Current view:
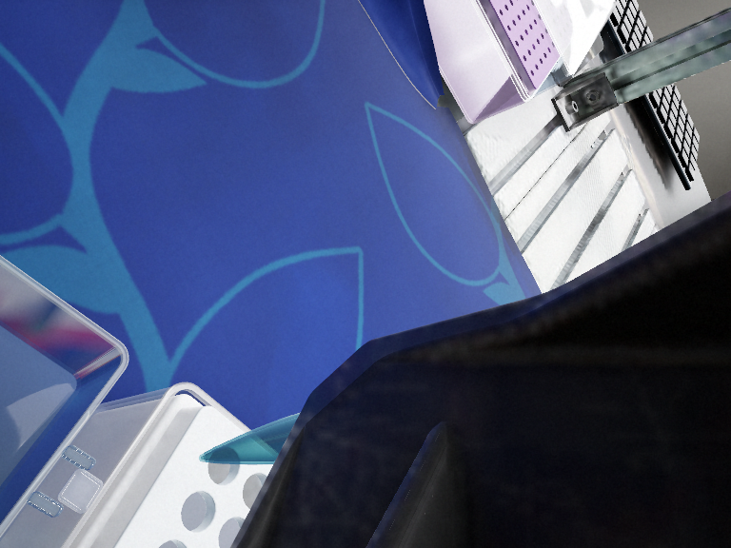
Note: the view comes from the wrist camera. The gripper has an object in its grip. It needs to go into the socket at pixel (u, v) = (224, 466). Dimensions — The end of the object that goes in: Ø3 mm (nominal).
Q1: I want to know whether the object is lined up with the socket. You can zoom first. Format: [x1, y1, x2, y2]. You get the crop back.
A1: [80, 280, 330, 530]
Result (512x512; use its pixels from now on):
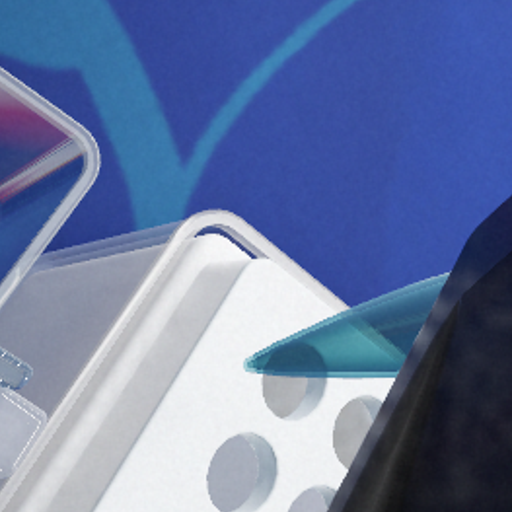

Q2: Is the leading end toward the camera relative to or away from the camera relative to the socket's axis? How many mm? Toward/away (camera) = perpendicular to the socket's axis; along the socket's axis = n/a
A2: Toward, 9.4 mm

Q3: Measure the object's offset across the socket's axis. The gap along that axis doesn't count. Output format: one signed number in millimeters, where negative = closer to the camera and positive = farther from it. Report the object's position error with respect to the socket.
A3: -9.4

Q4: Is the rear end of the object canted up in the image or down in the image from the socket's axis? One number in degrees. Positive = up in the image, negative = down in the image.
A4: 3

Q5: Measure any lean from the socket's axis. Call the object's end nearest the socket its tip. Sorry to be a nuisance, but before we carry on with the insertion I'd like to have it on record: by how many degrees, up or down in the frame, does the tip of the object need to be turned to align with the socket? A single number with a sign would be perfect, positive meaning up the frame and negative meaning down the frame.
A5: +3°

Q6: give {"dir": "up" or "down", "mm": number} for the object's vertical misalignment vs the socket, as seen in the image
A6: {"dir": "up", "mm": 1.7}

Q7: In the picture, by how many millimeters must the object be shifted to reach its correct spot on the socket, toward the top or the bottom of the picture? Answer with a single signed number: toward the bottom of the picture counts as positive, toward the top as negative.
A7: +1.7 mm

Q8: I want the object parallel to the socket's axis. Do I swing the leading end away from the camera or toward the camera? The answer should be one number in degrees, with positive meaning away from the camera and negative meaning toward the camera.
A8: -13

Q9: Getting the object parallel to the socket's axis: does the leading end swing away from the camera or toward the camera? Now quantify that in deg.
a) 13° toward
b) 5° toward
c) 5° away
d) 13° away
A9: a

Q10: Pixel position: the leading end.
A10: [250, 364]

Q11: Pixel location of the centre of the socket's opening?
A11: [295, 381]

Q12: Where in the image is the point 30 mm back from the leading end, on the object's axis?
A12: [372, 339]

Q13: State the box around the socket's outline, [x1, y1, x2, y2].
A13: [262, 343, 326, 420]

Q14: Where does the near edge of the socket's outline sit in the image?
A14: [262, 382]

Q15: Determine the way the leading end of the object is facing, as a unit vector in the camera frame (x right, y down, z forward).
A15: [-0.53, 0.30, 0.79]

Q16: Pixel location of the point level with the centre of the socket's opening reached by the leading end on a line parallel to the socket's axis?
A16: [215, 365]

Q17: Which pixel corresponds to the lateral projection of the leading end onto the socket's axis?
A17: [331, 381]

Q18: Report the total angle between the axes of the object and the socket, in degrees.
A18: 13°
